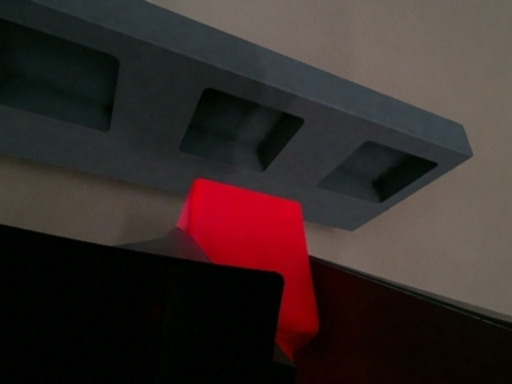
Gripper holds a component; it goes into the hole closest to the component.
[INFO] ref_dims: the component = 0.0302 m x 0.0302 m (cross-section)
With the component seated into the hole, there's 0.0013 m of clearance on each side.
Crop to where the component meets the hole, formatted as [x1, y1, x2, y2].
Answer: [50, 40, 360, 350]
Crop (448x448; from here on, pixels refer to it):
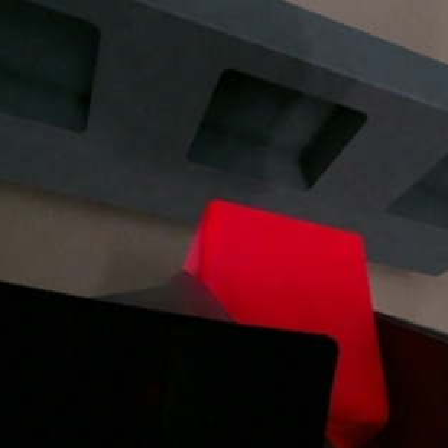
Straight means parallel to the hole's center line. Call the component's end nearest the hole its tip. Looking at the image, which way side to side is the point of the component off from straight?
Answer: Left
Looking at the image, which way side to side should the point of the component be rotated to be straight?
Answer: Right
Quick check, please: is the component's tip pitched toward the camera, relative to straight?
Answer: No
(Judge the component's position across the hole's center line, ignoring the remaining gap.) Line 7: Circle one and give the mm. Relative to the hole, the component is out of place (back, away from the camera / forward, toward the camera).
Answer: Back, away from the camera, 1.8 mm
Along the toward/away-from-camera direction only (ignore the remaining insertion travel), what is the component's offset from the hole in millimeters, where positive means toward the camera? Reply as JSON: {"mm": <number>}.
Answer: {"mm": -1.8}
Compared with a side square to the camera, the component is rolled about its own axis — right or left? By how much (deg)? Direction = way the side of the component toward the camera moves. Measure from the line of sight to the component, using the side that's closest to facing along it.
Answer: 18.5° right
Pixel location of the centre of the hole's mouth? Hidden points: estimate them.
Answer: (272, 139)
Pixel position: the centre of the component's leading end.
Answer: (263, 266)
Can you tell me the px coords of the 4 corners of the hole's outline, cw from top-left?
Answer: (224, 66), (371, 115), (307, 192), (184, 160)
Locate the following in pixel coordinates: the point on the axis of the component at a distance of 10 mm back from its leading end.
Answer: (263, 308)
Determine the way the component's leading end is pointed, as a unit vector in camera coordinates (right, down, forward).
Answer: [-0.04, -0.72, 0.69]
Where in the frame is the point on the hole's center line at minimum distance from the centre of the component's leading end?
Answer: (265, 262)
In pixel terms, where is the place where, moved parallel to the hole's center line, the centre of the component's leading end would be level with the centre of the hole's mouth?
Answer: (270, 143)
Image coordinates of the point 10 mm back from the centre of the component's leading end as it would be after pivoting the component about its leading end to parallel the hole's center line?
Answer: (261, 313)
